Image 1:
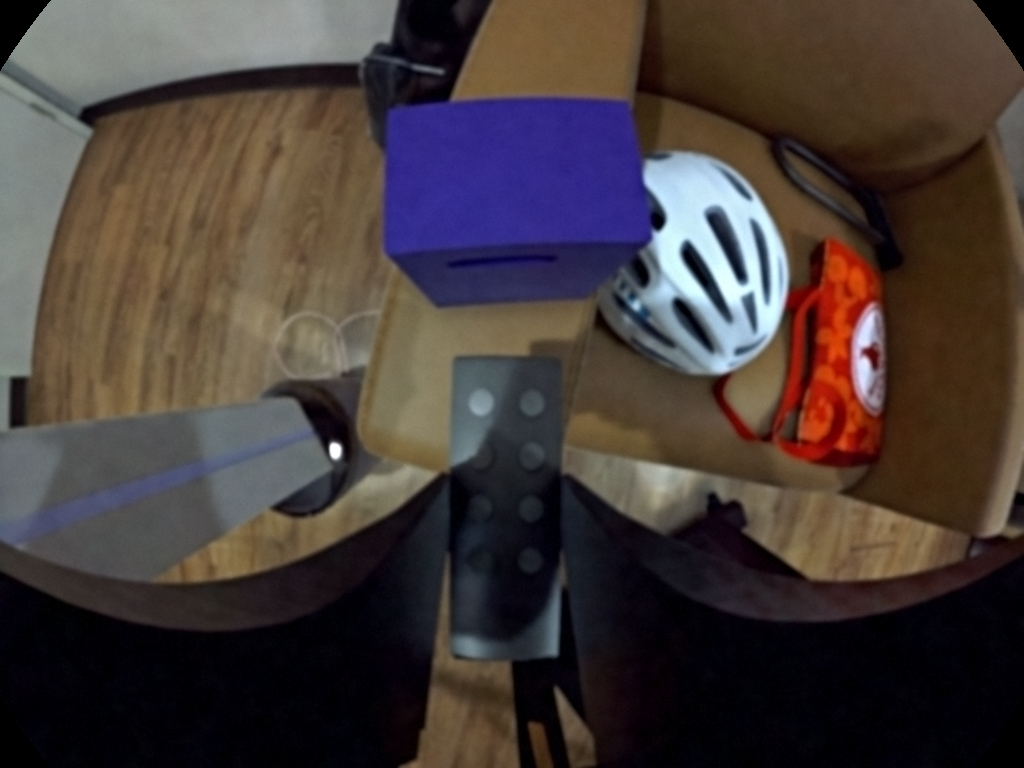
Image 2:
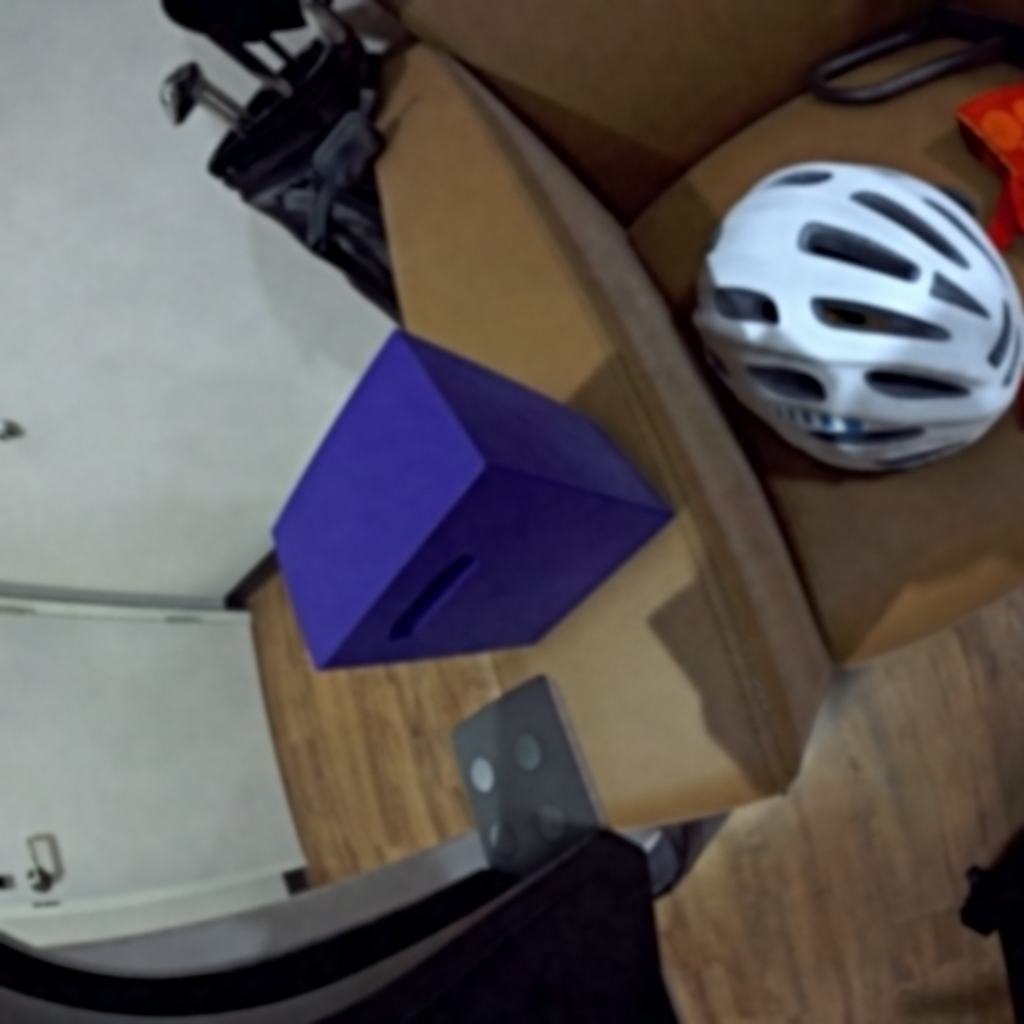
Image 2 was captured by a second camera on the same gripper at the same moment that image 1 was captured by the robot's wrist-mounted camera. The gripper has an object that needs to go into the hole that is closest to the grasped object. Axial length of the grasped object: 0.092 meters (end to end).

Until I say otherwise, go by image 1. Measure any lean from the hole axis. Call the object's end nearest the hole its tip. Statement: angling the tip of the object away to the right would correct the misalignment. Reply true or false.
false
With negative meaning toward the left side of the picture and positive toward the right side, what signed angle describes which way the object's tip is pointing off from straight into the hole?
+4°
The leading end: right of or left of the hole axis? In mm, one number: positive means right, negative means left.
0
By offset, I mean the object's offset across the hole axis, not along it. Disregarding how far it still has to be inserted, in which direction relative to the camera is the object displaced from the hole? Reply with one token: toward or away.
away
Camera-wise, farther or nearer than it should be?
Farther
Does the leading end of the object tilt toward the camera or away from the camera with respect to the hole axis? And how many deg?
away, 12°
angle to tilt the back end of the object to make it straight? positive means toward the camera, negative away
-12°
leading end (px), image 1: (507, 358)
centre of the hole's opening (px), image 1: (501, 261)
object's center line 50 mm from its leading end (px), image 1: (505, 528)
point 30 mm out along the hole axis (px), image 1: (508, 362)
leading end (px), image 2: (497, 705)
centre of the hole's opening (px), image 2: (429, 601)
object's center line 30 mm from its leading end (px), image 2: (539, 833)
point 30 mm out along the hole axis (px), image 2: (488, 713)
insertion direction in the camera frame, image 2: [-0.48, -0.73, 0.49]
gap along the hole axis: 29 mm
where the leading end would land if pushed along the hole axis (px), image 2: (442, 601)
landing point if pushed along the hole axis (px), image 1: (501, 264)
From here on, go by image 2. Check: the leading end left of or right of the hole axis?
right
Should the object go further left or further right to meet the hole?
left
